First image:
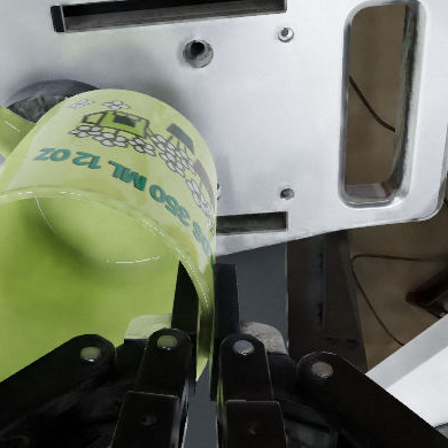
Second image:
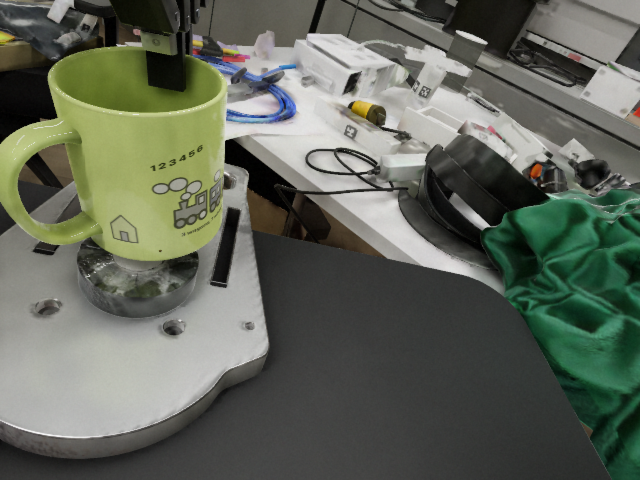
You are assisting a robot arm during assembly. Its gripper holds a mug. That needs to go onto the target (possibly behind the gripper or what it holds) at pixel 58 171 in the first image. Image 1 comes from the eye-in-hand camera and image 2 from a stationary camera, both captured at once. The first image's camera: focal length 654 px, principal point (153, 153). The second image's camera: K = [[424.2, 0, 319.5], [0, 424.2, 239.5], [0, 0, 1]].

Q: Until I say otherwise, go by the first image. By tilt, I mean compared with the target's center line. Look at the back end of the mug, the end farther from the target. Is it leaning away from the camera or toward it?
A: Toward it
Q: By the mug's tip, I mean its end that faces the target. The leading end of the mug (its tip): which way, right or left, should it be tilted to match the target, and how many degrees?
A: Left, 5.9°
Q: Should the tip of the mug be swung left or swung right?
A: It should be swung left.
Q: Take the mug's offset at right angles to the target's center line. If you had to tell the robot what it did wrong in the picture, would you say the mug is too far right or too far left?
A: I'd say it's too far right.
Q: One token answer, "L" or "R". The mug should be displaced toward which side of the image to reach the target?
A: L
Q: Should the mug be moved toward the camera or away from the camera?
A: away from the camera
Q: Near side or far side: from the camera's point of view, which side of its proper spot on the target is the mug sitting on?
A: Near side
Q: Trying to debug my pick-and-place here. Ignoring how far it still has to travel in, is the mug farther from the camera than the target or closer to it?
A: Closer
